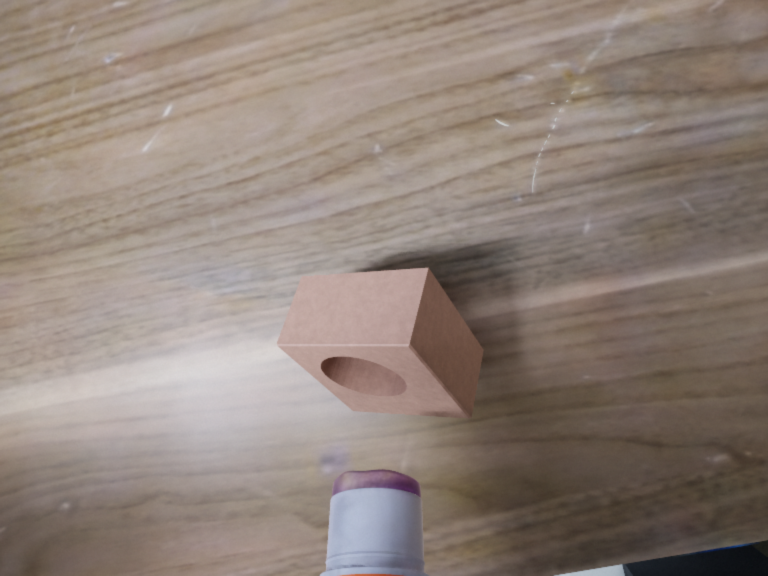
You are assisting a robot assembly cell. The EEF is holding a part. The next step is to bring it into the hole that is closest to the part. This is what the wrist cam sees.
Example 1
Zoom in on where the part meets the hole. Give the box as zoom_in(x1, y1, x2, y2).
zoom_in(170, 236, 510, 576)
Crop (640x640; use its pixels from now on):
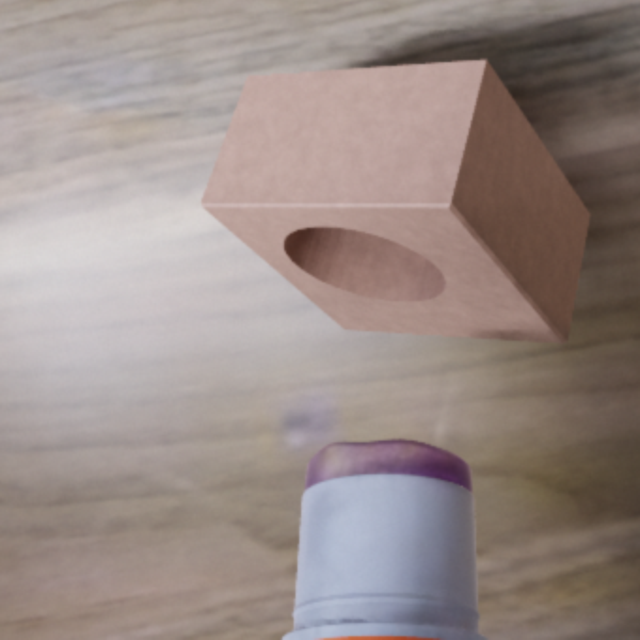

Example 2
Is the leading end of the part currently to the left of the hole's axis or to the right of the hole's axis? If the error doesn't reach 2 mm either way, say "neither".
right

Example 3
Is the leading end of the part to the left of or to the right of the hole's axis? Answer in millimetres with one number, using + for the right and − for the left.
+11.1

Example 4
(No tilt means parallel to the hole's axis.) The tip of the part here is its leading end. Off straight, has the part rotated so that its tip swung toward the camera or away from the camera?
Away from the camera

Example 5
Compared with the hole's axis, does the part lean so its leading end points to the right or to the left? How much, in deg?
left, 13°

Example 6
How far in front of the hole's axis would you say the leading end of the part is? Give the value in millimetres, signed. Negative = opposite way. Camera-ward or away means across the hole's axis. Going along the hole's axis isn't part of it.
+9.0

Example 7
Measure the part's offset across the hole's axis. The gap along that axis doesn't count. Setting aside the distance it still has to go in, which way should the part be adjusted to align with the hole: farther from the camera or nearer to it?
Farther
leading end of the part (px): (388, 458)
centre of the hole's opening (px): (364, 266)
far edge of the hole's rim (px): (358, 294)
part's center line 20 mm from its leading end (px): (385, 608)
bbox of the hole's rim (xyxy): [283, 226, 445, 301]
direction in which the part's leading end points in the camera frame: [0.01, -0.82, 0.57]
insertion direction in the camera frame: [0.24, -0.83, 0.50]

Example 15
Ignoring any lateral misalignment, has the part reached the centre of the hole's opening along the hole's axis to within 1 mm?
no
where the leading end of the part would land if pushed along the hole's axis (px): (436, 264)
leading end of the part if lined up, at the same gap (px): (311, 451)
